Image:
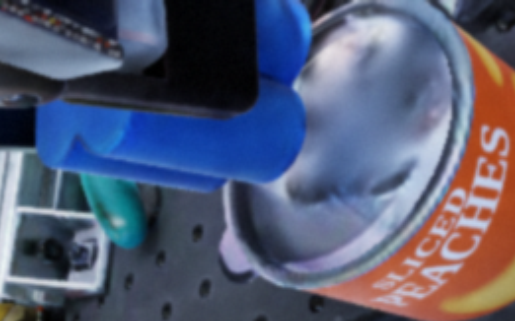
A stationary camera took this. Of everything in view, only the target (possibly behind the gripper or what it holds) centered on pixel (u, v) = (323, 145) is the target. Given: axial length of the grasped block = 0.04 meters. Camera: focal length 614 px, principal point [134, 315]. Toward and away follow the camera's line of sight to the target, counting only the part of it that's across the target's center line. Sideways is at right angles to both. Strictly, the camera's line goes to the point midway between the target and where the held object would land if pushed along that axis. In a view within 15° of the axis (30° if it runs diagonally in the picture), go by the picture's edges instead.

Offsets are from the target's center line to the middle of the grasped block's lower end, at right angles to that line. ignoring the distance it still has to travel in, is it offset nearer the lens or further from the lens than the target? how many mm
further from the lens, 8.9 mm

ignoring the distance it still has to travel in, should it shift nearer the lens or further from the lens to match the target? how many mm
nearer the lens, 8.9 mm

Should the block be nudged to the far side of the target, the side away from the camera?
No

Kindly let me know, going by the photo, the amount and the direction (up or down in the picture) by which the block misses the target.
Up, 0.8 mm

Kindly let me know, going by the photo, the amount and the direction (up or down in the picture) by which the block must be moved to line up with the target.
Down, 0.8 mm

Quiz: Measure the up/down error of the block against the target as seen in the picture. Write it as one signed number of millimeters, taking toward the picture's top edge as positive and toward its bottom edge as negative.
+0.8 mm

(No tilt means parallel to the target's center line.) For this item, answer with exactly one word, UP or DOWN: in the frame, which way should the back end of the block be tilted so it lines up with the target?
UP

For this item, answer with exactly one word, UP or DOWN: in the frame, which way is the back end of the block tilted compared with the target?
DOWN

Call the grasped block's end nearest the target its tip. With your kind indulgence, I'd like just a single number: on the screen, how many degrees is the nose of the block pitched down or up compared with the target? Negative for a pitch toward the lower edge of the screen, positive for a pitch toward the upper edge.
+7°
